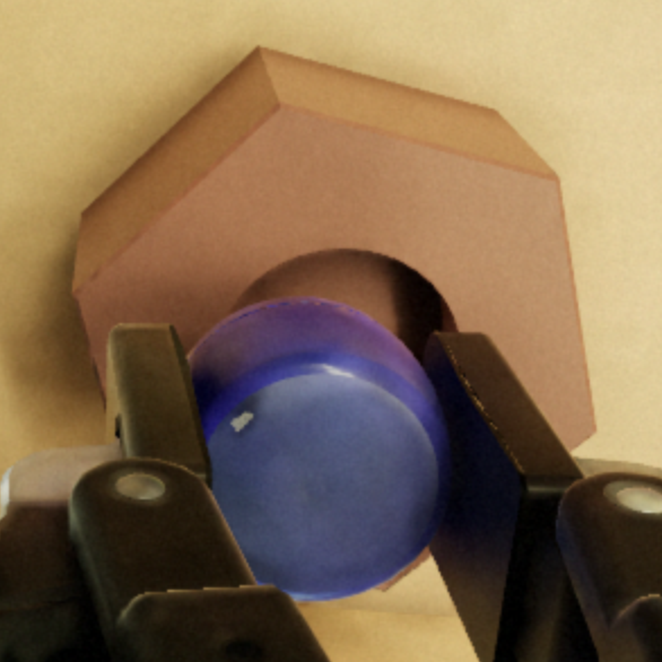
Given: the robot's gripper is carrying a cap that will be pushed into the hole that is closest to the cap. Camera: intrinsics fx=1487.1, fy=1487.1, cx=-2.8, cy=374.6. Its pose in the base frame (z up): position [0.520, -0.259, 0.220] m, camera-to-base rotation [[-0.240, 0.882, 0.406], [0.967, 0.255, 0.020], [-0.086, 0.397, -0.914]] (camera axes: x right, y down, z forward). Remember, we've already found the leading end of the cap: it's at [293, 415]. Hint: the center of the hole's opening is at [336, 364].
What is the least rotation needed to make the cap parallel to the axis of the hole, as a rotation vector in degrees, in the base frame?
[-1, 5, 0]
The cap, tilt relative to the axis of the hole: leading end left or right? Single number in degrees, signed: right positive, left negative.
-2
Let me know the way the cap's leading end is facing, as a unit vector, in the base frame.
[0.09, 0.01, -1.00]
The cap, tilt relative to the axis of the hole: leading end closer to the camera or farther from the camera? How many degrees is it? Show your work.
If it were straight, the cap would be seen about 26° from end-on
It's seen about 21° from end-on
Its rear end leans 26 - 21 = 5° closer to the camera, so its leading end points farther from the camera
Final answer: Farther, 5°
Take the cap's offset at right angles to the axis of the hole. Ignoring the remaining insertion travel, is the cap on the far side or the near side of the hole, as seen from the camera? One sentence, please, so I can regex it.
It is on the near side.
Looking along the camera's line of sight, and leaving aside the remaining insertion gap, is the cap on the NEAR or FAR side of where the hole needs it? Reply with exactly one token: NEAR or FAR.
NEAR
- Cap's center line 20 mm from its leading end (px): [315, 480]
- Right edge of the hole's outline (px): [459, 332]
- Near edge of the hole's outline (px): [306, 253]
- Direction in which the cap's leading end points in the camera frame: [0.08, -0.31, 0.95]
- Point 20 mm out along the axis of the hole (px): [356, 430]
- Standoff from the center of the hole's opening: 21.0 mm
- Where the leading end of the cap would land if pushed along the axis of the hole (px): [278, 347]
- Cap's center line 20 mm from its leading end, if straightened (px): [312, 495]
